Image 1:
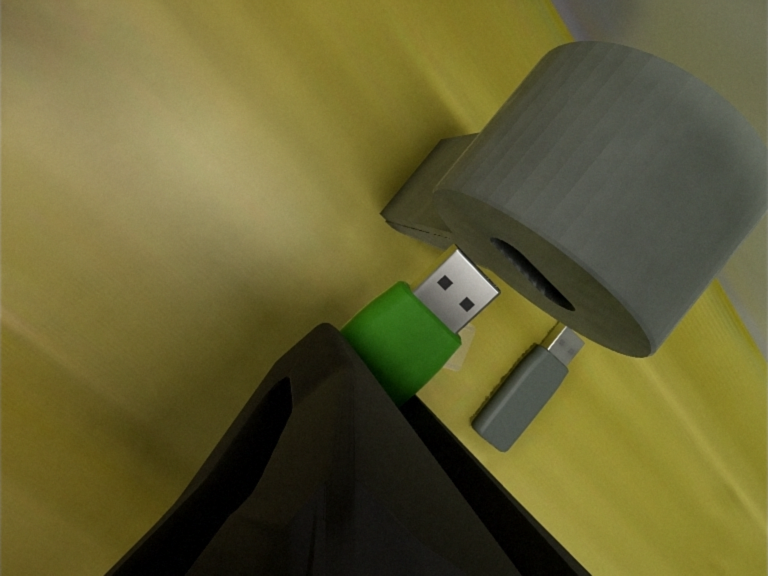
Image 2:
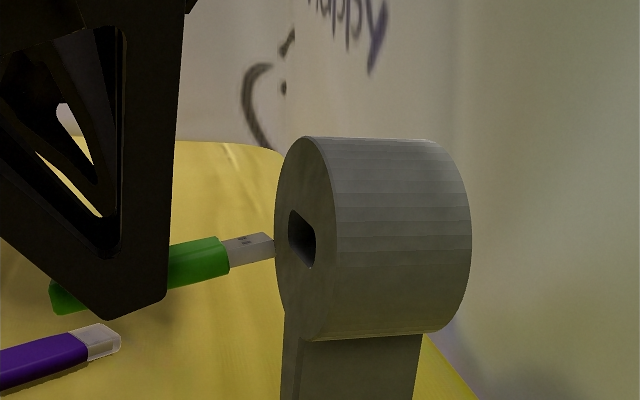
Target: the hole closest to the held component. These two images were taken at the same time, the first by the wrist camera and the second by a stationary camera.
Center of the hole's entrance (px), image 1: (532, 275)
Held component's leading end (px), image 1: (478, 267)
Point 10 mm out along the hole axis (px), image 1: (497, 317)
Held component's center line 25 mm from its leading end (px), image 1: (380, 358)
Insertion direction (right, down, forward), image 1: [0.64, -0.77, 0.03]
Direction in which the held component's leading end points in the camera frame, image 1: [0.71, -0.68, -0.17]
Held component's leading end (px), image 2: (270, 243)
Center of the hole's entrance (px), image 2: (301, 237)
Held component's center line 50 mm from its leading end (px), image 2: (55, 294)
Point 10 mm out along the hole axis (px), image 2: (259, 238)
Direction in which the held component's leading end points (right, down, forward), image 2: [0.95, -0.21, 0.25]
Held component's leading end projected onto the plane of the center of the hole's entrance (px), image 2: (290, 243)
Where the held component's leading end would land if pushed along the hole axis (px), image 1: (495, 245)

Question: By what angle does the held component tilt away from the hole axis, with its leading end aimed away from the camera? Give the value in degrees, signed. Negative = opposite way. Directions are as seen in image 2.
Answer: -6

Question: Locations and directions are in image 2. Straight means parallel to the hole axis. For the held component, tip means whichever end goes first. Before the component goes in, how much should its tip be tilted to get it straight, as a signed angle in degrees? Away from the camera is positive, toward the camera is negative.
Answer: +6°

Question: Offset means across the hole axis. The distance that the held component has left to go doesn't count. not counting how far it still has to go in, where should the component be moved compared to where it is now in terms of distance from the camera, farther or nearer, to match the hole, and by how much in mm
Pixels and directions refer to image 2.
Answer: nearer, 8 mm

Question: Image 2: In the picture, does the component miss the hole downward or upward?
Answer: It misses downward in the picture.

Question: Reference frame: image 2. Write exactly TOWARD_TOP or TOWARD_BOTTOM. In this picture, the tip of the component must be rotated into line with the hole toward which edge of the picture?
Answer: TOWARD_BOTTOM

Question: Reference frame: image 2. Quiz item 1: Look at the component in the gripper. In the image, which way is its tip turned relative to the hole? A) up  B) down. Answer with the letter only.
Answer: A

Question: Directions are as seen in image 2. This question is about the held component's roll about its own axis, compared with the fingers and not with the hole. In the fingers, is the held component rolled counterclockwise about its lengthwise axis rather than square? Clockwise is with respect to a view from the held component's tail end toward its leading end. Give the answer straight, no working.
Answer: Yes

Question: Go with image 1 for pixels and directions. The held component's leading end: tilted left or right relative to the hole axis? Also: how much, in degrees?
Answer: Right, 8°

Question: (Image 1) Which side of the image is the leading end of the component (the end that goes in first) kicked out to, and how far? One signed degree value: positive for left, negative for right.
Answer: -8°
